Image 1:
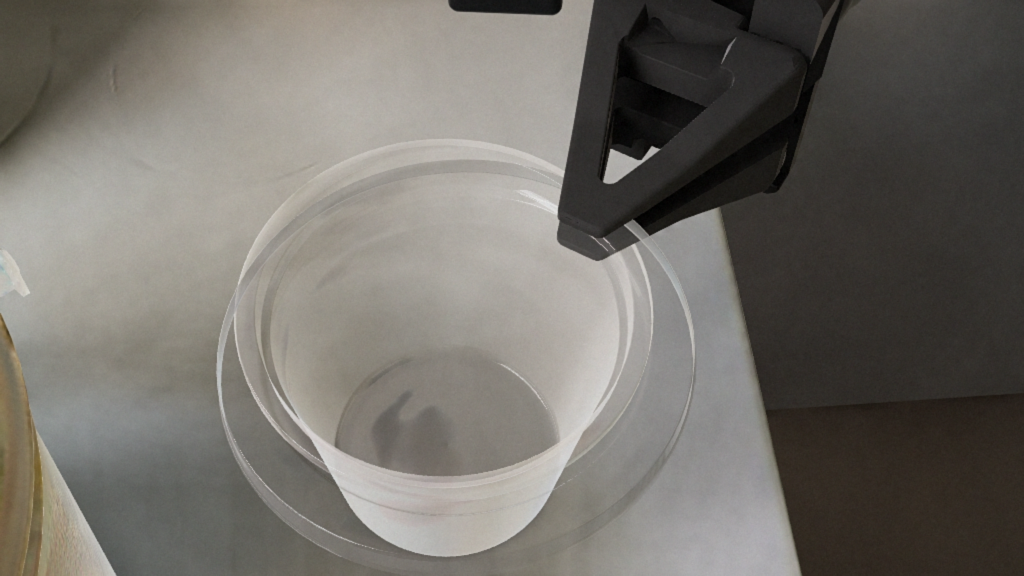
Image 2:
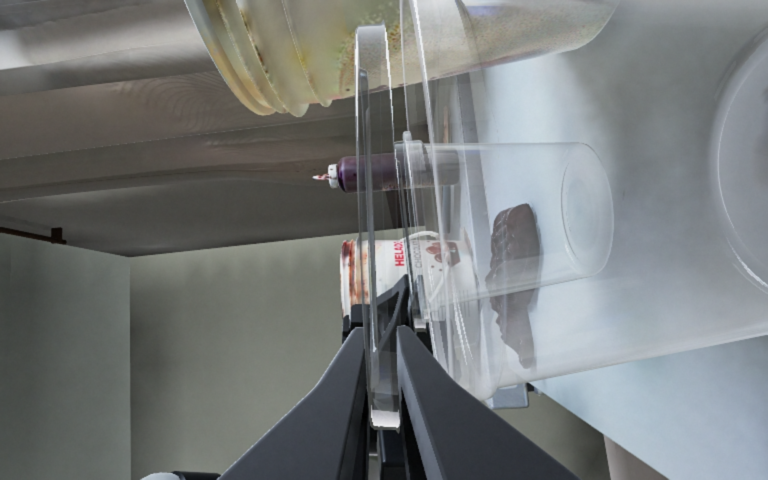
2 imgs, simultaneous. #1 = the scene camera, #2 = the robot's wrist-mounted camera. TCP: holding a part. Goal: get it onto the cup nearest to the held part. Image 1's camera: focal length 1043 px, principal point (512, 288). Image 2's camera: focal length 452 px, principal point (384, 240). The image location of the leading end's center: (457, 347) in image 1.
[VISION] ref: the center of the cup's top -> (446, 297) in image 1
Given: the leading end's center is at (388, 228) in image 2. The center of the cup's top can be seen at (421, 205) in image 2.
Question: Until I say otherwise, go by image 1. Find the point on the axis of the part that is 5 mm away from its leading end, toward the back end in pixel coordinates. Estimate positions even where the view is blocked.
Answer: (456, 337)

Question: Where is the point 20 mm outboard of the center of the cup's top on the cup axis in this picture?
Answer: (445, 258)

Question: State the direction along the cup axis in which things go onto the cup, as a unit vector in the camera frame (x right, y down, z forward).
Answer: [-0.05, 0.53, 0.85]

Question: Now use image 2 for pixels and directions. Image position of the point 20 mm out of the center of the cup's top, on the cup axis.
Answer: (352, 212)

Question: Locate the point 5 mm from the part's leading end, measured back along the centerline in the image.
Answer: (373, 229)

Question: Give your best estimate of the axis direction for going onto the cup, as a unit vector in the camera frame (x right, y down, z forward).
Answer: [0.99, -0.11, -0.04]

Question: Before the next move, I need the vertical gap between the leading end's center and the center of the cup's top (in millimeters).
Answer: 10.9

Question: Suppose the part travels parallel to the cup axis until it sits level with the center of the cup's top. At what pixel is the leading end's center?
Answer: (420, 225)

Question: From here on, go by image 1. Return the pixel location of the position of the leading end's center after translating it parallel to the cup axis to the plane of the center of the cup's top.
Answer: (457, 366)

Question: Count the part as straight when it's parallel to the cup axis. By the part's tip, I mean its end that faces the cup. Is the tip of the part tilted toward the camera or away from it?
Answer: toward

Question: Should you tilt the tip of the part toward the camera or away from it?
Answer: away

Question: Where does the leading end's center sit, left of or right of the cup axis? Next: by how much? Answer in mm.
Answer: 3.0 mm right

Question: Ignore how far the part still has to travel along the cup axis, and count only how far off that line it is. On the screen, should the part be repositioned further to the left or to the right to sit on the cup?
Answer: It should be repositioned further to the left.

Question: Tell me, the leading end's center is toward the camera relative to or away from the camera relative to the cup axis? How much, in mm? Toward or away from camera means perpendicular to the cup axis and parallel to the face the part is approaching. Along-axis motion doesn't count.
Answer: 22.4 mm toward

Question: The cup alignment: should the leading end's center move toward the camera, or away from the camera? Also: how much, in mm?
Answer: 22.4 mm away

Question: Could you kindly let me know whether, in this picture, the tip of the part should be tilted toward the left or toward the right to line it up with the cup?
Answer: The tip should be tilted toward the left.

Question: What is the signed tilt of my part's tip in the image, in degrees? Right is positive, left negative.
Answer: 3.5°

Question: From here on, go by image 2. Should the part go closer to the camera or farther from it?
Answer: Closer

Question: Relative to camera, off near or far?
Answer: Far
